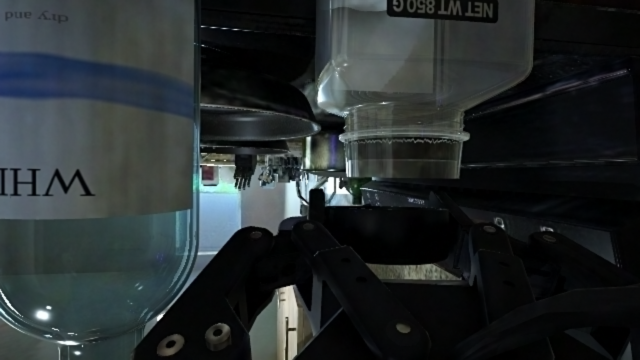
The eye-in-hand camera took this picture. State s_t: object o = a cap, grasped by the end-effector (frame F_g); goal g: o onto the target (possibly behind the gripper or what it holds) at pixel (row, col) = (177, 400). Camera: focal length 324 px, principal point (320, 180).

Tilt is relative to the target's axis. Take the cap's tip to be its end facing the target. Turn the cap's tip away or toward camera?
toward

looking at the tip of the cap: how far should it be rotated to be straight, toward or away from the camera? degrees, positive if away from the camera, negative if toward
-4°

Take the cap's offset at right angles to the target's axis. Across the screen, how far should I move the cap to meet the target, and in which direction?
7.2 mm to the right

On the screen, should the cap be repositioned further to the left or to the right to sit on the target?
It should be repositioned further to the right.

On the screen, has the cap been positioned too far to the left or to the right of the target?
It has been positioned too far to the left.
